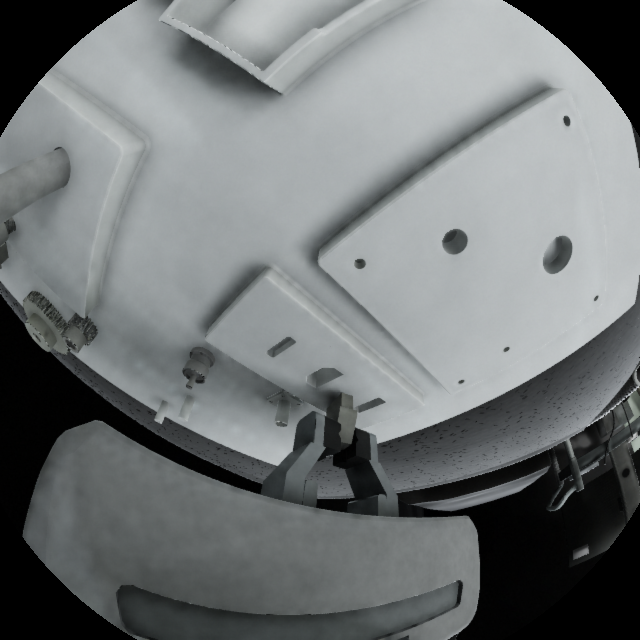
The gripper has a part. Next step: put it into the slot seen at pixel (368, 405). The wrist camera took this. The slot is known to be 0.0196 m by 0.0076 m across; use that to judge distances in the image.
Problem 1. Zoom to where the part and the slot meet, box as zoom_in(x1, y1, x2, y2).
zoom_in(240, 280, 410, 450)
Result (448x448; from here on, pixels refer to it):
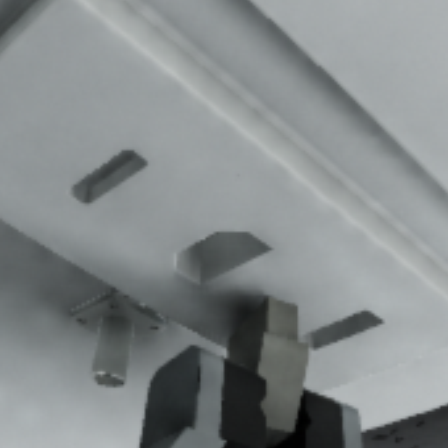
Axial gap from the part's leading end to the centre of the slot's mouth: 2 mm
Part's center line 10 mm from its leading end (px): x=260, y=365
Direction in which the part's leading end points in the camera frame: [0.07, -0.62, 0.78]
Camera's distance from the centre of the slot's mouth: 14.8 cm

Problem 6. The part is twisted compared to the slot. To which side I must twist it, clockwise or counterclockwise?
Clockwise

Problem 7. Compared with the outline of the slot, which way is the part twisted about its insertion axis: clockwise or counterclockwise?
It's twisted counterclockwise.

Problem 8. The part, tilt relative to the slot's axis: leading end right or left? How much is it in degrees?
0°

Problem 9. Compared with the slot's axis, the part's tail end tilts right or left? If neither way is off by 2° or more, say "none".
none
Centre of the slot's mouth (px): x=338, y=331

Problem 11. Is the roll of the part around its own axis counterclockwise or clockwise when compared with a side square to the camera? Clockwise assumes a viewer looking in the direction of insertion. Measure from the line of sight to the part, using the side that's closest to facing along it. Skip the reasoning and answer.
Clockwise
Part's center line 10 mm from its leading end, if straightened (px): x=260, y=366
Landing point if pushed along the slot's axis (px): x=262, y=314
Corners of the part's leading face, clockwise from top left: x=267, y=296, x=298, y=305, x=256, y=347, x=228, y=339
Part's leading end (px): x=261, y=323

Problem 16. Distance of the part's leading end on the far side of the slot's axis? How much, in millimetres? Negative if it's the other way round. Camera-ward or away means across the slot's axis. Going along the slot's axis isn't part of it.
-8

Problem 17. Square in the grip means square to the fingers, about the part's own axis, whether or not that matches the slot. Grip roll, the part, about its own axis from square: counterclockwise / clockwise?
Counterclockwise
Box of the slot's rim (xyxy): [292, 309, 386, 351]
